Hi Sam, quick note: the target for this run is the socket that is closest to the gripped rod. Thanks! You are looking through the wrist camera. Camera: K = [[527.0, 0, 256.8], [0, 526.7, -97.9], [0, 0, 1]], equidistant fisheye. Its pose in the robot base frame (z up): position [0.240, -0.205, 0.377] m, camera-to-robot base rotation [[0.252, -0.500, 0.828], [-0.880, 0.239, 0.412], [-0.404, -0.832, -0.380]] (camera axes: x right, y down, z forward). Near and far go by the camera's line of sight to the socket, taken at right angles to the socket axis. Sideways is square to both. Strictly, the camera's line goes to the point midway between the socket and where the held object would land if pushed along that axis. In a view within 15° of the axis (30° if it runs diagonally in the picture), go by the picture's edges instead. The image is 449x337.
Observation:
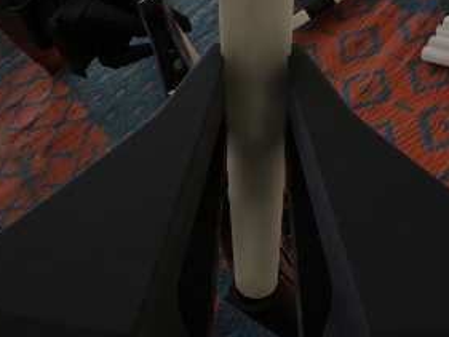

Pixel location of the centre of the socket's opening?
[255, 287]
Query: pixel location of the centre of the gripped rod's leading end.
[256, 280]
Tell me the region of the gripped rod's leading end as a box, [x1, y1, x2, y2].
[235, 263, 277, 298]
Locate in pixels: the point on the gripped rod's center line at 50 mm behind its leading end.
[256, 199]
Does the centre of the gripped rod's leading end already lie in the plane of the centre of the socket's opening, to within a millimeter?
no
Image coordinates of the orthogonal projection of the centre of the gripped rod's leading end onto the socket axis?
[246, 280]
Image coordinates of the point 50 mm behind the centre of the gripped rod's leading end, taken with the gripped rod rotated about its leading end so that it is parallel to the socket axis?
[177, 208]
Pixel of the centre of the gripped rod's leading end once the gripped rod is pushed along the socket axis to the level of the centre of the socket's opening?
[264, 287]
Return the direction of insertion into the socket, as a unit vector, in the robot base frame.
[0.00, 0.00, -1.00]
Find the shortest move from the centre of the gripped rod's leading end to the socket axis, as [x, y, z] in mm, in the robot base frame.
[-0.3, 3.4, 0.0]
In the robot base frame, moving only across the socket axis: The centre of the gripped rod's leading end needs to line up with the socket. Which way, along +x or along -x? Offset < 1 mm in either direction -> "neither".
neither
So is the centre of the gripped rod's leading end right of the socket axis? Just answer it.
yes
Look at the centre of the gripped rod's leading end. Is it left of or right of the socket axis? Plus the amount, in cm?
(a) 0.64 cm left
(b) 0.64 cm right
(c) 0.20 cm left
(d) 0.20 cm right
d
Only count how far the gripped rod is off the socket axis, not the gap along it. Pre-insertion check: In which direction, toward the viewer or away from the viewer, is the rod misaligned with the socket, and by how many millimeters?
Toward the viewer, 2.8 mm
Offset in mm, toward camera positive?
2.8 mm
